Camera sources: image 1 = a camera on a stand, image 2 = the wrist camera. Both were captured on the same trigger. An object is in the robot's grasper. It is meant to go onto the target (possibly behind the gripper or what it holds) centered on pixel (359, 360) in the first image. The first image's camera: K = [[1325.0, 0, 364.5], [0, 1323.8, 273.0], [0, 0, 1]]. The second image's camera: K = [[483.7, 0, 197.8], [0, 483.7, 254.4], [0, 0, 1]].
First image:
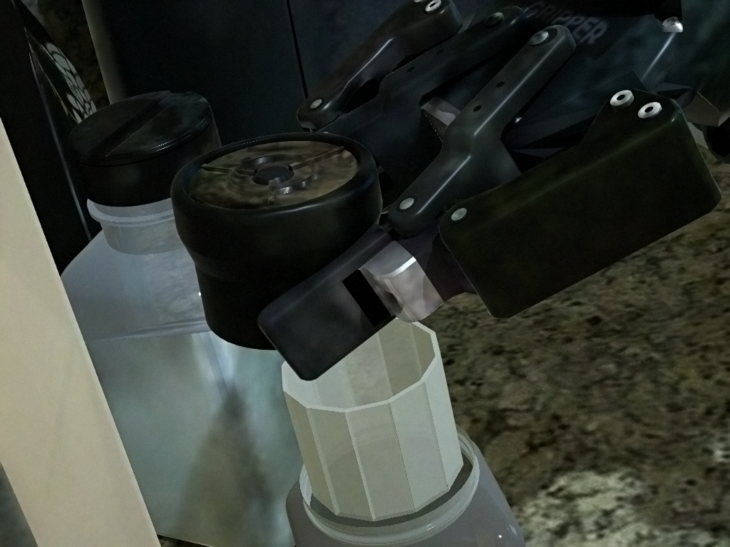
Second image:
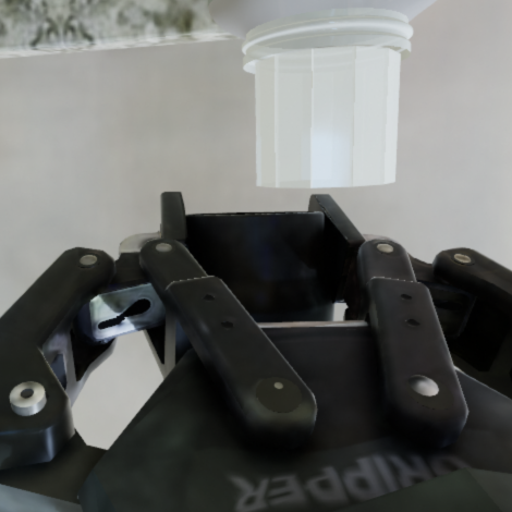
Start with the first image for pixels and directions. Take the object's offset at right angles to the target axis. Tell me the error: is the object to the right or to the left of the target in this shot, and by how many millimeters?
To the left, 12.4 millimeters
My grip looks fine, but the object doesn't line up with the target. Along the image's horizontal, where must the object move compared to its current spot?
To the right of it.
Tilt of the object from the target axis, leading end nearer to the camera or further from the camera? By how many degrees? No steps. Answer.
Nearer, 2.1°
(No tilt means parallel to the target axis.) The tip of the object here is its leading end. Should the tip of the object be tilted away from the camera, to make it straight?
Yes
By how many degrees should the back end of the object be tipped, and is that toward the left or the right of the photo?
5.3°, toward the left.
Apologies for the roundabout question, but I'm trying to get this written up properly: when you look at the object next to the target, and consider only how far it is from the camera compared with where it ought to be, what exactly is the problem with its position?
It's too far from the camera
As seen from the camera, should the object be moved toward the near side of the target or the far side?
near
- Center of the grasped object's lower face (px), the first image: (295, 304)
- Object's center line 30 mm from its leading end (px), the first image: (278, 200)
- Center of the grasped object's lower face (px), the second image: (249, 212)
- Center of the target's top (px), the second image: (322, 183)
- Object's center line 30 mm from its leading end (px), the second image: (250, 303)
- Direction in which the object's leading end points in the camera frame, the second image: [-0.03, -0.99, -0.10]
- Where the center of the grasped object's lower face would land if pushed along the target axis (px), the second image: (249, 184)
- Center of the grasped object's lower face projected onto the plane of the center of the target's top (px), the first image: (302, 333)
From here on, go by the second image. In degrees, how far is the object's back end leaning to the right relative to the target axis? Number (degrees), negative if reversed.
+0.6
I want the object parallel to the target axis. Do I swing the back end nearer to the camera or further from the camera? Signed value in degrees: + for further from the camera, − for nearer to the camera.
+5.7
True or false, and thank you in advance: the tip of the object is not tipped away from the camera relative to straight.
False
